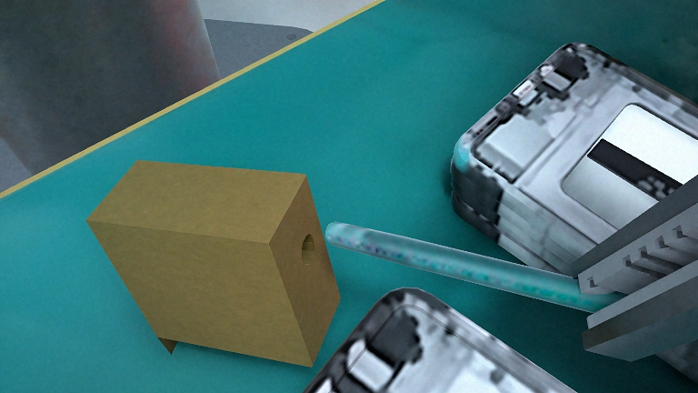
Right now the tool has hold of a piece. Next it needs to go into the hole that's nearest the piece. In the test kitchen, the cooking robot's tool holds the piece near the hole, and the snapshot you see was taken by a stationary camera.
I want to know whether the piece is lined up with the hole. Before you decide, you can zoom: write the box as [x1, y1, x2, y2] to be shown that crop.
[250, 80, 480, 310]
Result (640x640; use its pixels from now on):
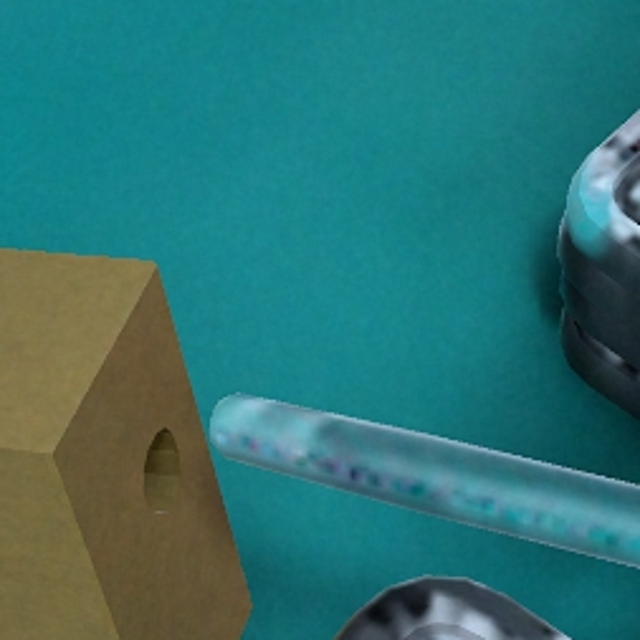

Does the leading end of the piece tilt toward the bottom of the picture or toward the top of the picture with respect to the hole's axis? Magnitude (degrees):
Up, 7 degrees

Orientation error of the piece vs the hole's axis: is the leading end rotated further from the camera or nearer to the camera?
Nearer

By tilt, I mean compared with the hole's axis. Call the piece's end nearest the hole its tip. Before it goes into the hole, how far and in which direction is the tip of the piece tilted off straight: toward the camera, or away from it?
3° toward the camera

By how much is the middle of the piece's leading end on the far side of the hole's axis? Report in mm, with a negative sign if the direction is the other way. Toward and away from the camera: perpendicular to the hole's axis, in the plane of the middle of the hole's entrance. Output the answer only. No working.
-8.4

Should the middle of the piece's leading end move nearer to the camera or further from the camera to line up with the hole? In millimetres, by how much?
Further, 8.4 mm

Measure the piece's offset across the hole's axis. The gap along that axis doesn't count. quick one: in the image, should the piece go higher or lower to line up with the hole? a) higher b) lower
b
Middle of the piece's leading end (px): (220, 424)
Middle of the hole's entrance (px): (163, 471)
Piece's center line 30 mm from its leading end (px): (561, 508)
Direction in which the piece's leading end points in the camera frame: [-0.93, -0.21, 0.31]
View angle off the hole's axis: 67 degrees
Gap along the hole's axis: 8.3 mm
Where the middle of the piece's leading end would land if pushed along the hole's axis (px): (132, 413)
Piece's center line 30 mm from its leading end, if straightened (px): (566, 464)
